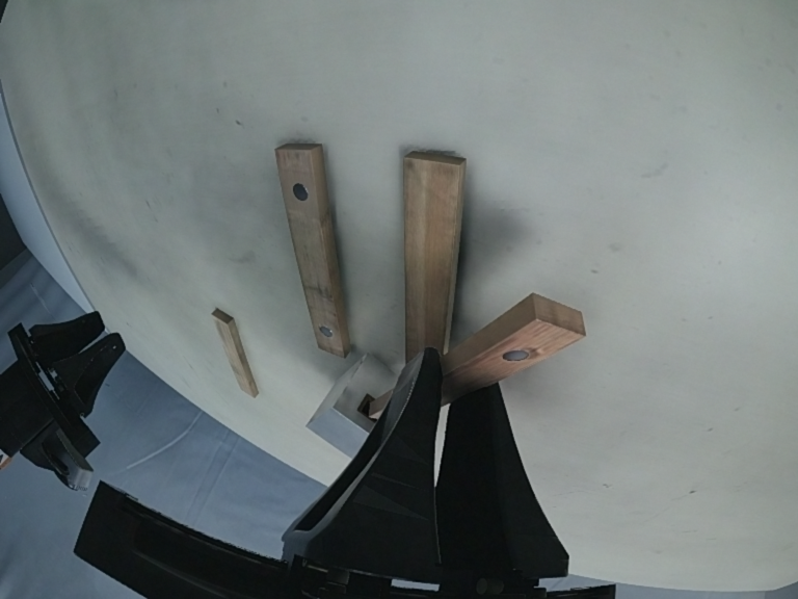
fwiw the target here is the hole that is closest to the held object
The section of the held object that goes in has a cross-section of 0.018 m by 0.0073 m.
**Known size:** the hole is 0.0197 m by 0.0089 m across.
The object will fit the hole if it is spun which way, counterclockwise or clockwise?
clockwise

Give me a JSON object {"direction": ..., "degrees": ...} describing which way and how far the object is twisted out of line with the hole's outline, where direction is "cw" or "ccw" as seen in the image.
{"direction": "ccw", "degrees": 25}

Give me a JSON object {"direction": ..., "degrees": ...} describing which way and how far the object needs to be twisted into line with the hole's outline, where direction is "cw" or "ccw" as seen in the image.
{"direction": "cw", "degrees": 25}

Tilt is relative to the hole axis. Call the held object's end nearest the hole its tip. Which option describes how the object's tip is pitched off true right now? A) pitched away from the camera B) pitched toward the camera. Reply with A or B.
A

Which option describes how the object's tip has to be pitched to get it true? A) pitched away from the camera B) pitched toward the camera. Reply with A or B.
B

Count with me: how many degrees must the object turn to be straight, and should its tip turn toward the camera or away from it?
5 degrees, toward the camera.
